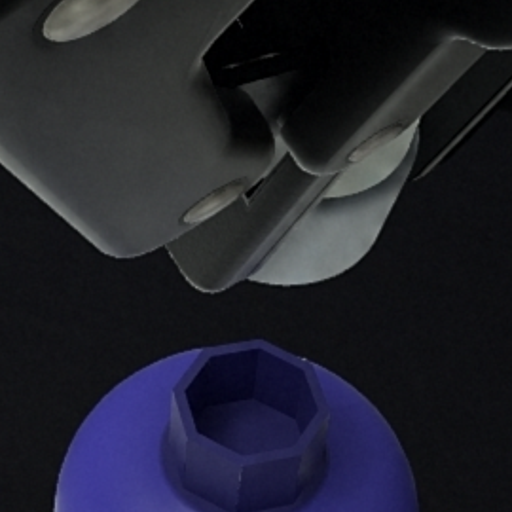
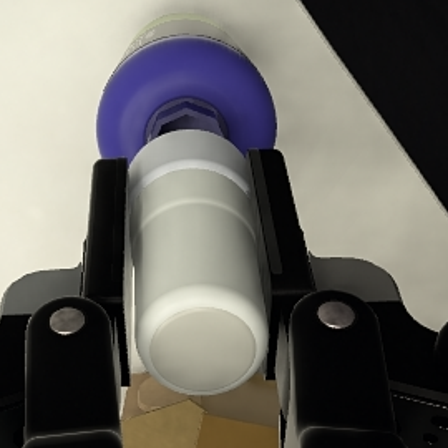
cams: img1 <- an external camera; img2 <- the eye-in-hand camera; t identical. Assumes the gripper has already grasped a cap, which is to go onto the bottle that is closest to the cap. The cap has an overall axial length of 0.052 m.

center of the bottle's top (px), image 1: (252, 401)
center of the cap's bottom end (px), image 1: (271, 189)
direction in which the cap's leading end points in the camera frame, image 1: [-0.21, 0.56, 0.80]
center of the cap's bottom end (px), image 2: (188, 186)
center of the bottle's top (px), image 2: (187, 149)
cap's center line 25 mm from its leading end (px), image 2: (194, 252)
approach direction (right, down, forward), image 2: [0.06, -0.29, 0.95]
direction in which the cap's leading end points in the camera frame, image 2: [0.03, -0.48, 0.88]
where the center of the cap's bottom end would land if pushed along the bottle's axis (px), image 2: (185, 146)
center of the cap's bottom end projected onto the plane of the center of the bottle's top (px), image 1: (246, 398)
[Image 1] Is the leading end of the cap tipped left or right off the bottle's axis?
left
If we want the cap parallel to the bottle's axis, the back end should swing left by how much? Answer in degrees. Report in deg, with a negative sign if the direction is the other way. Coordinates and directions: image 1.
9
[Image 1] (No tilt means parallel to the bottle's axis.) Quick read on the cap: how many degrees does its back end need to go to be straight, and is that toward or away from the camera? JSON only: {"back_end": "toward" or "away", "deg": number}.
{"back_end": "away", "deg": 8}
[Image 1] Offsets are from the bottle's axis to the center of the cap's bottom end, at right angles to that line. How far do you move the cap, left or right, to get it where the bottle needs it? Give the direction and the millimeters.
0.8 mm right
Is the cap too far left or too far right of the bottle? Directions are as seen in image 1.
left
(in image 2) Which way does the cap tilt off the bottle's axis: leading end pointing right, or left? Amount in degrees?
left, 2°
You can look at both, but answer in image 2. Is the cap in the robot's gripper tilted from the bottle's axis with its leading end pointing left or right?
left
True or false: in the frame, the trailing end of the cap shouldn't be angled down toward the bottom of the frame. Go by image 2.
True
